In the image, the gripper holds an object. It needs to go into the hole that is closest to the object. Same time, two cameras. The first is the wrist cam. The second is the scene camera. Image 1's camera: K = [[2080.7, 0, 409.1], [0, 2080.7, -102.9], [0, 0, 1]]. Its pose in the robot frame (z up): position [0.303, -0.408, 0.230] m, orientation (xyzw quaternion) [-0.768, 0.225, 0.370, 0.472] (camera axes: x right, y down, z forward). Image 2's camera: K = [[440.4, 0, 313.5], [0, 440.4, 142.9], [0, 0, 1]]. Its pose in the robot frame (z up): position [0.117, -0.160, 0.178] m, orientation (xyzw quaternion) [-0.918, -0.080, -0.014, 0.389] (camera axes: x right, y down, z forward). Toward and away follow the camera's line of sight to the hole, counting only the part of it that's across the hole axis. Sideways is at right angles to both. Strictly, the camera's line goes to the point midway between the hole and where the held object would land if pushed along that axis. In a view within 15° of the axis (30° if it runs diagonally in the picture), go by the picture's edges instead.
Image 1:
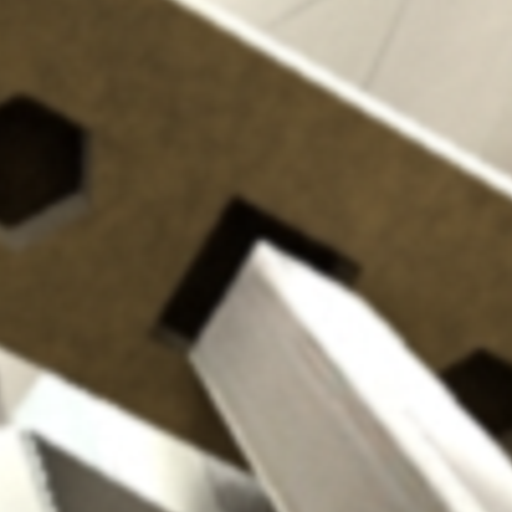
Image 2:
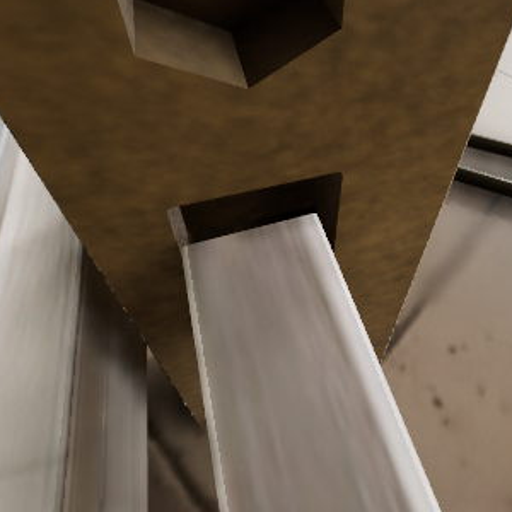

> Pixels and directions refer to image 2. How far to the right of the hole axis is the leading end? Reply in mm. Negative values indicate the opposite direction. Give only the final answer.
-2.5
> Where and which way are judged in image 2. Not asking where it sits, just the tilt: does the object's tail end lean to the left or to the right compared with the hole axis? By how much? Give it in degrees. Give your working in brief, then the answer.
Leading end at (255, 263)
20 mm back along its center line: (285, 372)
If it were straight, that would be at (280, 374)
The difference has a component of 4.6 px to the right
At about 6.52 px/mm, that's 4.6 / 6.52 = 0.7 mm
Its tail end leans asin(0.7 / 20) = 2° that way, so its leading end points to the left
So: 2° right
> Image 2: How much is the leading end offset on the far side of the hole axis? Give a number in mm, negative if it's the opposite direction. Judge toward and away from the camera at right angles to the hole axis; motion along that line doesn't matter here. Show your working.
Image 2: leading end at (255, 263), hole at (262, 237)
Image 1: leading end at (277, 328), hole at (256, 301)
Let g be the gap along the axis, d the offset away from image 2's camera, and s the offset to the right in image 2
s ≈ -2.5 mm
In image 2 it looks 4.3 mm out along the axis: 0.84 g + 0.54 d + 0.01 s = 4.3
In image 1 it looks 6.0 mm out along the axis: 0.36 g + 0.79 d - 0.5 s = 6.0
Solving: g = 1.8 mm, d = 5.2 mm
So: +5.2
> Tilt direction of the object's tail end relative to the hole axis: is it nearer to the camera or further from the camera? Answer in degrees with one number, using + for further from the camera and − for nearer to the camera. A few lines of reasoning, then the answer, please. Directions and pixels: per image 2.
If it were straight, the object would be seen about 60° from end-on
It's seen about 60° from end-on
Its tail end leans 60 - 60 = 0°
So: 0
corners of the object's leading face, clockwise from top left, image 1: (259, 240), (365, 300), (294, 416), (187, 357)
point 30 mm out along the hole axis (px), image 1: (291, 358)
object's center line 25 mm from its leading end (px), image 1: (310, 372)
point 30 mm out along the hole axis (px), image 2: (309, 418)
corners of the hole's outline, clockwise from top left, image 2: (165, 208), (343, 171), (333, 257), (194, 292)
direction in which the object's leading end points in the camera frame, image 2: [-0.32, -0.68, 0.66]
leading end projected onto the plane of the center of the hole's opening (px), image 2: (253, 255)
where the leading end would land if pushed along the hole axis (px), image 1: (275, 325)
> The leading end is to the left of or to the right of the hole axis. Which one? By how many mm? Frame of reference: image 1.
0.6 mm right
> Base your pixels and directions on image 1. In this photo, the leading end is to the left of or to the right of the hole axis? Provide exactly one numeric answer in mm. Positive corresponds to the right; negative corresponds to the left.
+0.6
